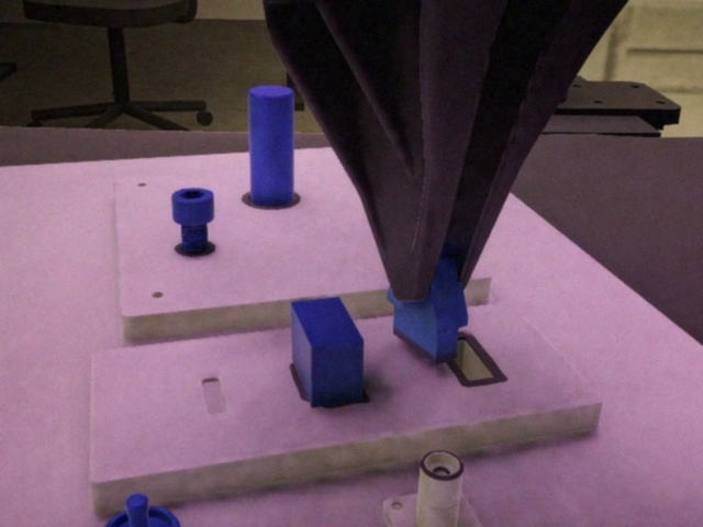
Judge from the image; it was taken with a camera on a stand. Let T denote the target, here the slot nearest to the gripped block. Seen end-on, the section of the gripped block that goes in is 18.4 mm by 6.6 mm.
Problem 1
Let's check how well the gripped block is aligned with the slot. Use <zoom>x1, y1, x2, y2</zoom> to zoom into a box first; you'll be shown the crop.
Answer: <zoom>310, 230, 510, 430</zoom>
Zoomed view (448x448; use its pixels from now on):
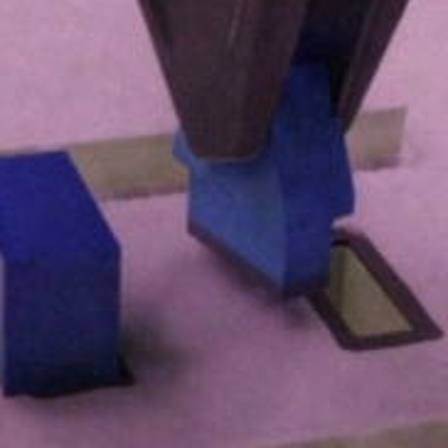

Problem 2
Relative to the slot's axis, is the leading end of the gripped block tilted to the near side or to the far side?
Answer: near side

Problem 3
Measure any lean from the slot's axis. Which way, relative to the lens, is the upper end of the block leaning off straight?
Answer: Away from the lens

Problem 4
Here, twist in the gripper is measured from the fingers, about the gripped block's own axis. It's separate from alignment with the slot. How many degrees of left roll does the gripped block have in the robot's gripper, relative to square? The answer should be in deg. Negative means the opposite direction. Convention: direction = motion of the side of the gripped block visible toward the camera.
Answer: -4

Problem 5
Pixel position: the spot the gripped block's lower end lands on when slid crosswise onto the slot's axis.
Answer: (353, 268)

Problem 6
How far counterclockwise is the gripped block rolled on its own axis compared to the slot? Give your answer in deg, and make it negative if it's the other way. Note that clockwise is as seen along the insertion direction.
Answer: +16

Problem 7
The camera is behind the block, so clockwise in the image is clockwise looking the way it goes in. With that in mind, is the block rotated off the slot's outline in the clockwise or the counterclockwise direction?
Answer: It's rotated off in the counterclockwise direction.

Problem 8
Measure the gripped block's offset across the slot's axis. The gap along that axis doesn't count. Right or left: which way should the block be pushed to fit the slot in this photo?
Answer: It should be pushed to the right.

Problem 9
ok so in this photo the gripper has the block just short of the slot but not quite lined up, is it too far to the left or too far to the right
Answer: too far to the left

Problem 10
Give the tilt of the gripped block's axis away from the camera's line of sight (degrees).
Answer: 60

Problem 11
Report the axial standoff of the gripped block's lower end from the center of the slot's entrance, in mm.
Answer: 2.3

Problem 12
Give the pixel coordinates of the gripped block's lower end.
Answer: (255, 258)

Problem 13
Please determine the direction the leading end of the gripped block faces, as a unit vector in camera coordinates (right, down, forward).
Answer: [-0.02, 0.91, 0.41]

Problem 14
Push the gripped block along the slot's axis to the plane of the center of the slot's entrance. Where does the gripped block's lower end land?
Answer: (254, 276)

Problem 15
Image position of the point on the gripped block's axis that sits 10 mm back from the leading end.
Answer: (260, 181)

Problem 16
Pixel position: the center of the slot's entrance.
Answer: (351, 285)

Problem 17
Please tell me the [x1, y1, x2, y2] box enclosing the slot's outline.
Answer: [289, 238, 419, 337]

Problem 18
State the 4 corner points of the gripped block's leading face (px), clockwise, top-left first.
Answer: (186, 231), (231, 218), (329, 287), (281, 303)
